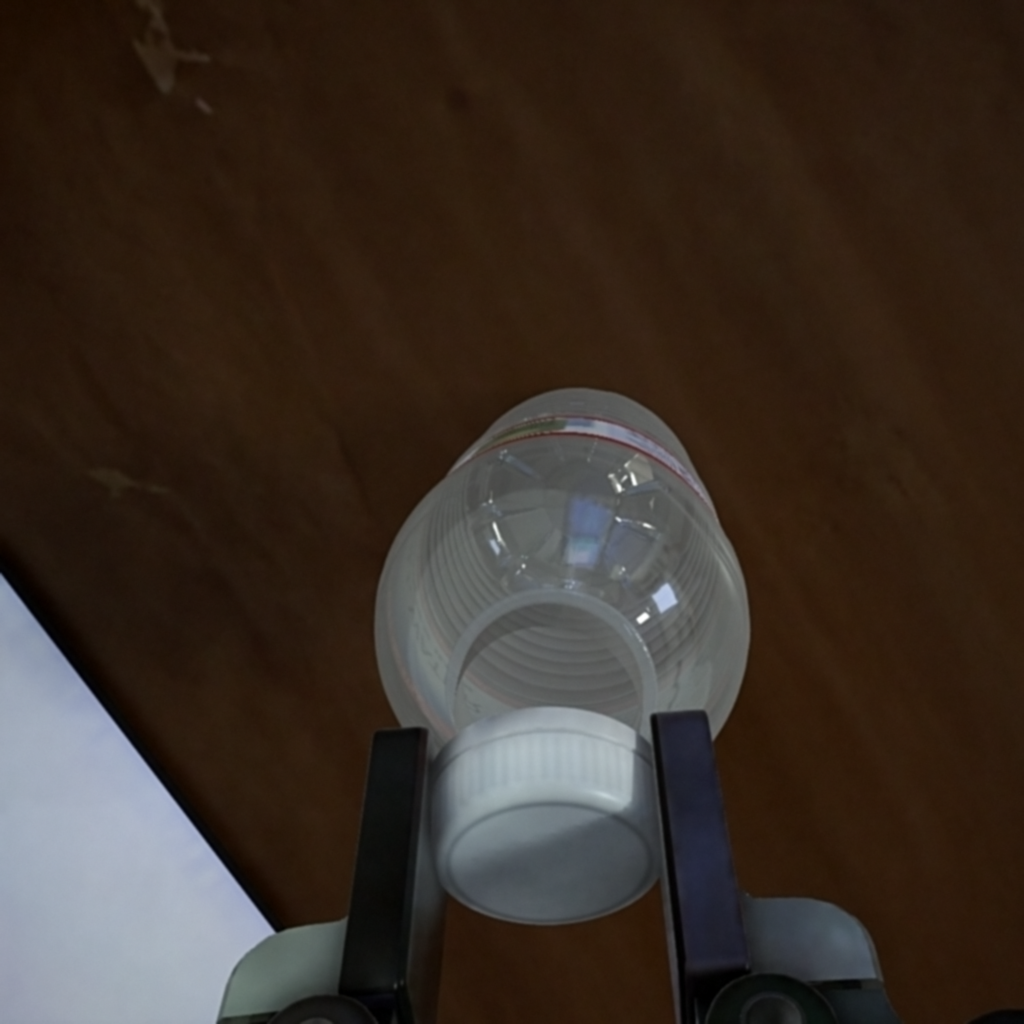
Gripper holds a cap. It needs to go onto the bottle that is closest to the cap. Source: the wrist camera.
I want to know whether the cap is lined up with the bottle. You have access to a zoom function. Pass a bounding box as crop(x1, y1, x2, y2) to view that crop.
crop(350, 514, 860, 1024)
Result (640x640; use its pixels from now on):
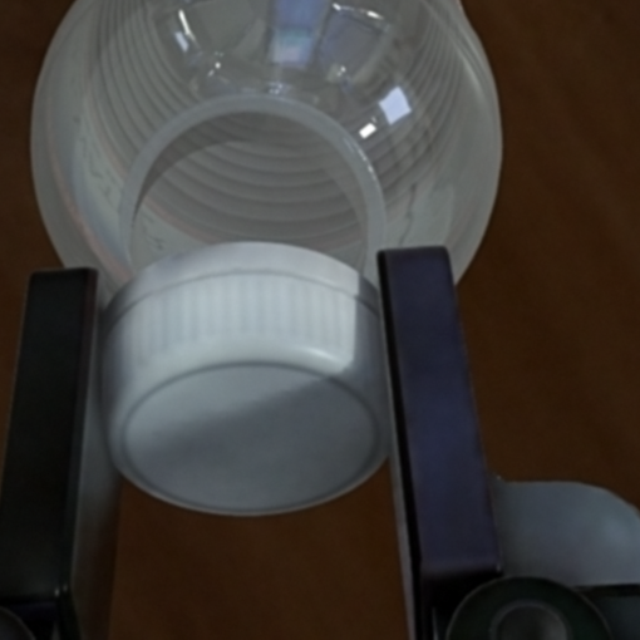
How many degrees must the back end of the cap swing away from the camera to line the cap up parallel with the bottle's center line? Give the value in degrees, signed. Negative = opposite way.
-30.5
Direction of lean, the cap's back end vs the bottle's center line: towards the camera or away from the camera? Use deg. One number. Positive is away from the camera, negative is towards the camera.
+30.5
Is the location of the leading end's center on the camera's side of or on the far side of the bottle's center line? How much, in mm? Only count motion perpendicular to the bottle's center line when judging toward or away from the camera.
far side, 4.7 mm
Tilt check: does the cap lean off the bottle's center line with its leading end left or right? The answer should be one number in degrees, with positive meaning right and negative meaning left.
-8.0
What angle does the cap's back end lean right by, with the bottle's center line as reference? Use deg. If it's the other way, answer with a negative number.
+8.0
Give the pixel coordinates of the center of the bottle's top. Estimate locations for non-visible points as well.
(246, 255)
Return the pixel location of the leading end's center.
(246, 336)
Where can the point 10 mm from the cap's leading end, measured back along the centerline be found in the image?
(249, 424)
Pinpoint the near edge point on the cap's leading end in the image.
(273, 240)
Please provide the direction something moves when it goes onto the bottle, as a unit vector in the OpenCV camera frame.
[0.08, -0.16, 0.98]
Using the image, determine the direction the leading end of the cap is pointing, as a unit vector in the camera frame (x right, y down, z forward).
[-0.01, -0.65, 0.76]
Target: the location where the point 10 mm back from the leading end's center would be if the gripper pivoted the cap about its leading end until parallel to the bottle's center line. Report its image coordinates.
(240, 378)
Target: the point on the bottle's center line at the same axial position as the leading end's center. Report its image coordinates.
(241, 289)
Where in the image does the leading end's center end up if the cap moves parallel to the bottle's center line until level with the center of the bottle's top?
(251, 299)
